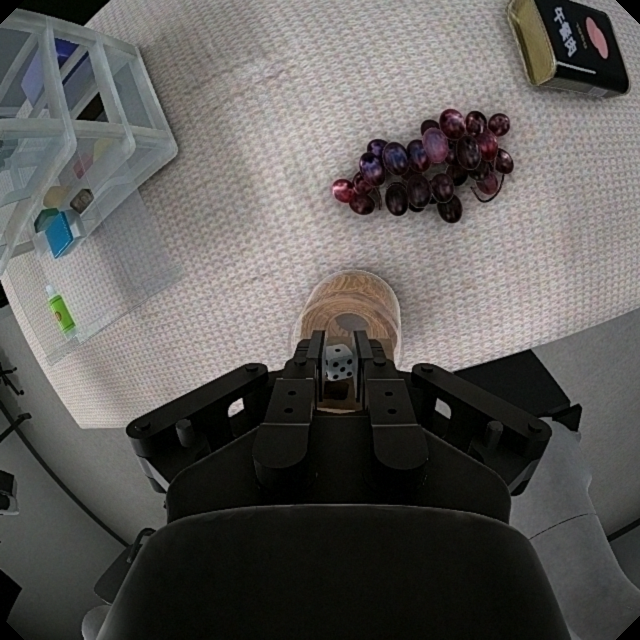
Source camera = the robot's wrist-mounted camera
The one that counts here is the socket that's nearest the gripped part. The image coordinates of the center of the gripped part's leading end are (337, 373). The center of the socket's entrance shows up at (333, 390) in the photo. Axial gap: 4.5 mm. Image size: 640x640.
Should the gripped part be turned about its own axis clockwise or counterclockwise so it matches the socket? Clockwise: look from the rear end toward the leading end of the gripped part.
clockwise
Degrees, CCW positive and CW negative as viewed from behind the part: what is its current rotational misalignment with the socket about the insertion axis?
27°
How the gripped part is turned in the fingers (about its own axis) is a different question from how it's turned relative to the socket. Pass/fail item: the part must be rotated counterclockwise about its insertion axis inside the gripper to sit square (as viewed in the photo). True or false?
False
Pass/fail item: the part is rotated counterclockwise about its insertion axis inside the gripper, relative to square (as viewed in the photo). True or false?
True
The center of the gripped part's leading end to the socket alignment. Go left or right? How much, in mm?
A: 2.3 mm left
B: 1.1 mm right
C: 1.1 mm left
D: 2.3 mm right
A
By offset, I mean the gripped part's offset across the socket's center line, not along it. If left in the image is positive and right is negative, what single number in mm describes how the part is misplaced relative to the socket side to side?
-2.3 mm
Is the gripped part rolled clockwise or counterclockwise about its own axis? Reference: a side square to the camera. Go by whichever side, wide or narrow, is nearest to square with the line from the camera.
counterclockwise
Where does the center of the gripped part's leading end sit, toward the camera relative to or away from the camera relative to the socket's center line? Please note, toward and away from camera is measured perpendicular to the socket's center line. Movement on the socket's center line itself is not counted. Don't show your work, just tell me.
away
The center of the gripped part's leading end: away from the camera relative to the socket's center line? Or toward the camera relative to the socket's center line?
away
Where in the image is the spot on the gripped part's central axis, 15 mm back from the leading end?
(337, 350)
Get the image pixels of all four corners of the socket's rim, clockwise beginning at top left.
(321, 380), (349, 382), (346, 400), (316, 398)
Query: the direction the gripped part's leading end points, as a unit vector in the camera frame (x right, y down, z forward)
[0.02, 0.91, 0.42]
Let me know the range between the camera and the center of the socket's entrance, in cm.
16.5 cm
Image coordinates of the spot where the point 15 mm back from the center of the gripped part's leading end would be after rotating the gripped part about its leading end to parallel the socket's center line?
(337, 350)
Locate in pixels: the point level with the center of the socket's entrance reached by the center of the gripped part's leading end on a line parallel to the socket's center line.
(337, 380)
